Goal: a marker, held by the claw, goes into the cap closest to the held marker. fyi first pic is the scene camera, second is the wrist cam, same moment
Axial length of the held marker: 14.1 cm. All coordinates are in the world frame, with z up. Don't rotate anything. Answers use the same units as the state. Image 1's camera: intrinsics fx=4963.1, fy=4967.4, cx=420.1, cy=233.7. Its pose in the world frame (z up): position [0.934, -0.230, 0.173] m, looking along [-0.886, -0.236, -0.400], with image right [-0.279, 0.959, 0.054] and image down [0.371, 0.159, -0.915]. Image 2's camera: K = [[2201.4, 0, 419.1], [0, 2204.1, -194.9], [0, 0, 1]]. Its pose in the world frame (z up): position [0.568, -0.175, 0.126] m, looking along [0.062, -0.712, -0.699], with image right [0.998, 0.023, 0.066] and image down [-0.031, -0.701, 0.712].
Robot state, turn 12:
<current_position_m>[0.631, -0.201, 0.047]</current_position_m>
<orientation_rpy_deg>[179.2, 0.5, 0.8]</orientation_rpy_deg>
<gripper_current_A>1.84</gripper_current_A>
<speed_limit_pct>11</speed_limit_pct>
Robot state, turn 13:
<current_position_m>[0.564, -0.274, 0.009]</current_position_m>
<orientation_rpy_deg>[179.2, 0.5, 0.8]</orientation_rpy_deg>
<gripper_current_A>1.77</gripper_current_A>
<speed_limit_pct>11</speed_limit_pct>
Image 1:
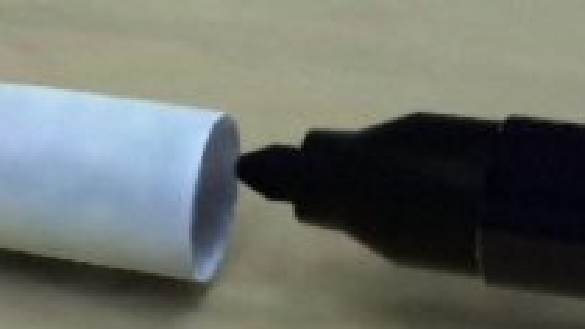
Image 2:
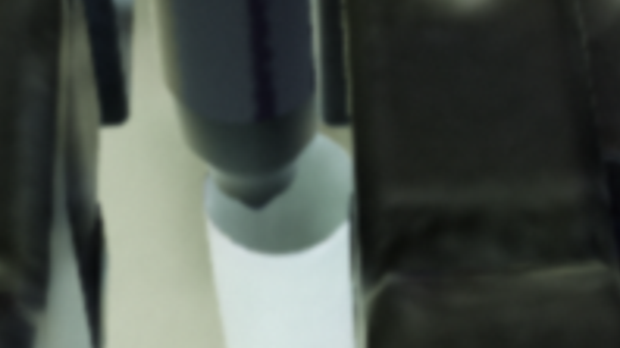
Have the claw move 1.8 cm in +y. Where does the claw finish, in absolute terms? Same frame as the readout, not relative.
[0.564, -0.256, 0.009]

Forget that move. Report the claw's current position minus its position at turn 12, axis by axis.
[-0.067, -0.073, -0.038]

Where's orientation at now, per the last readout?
[179.2, 0.5, 0.8]
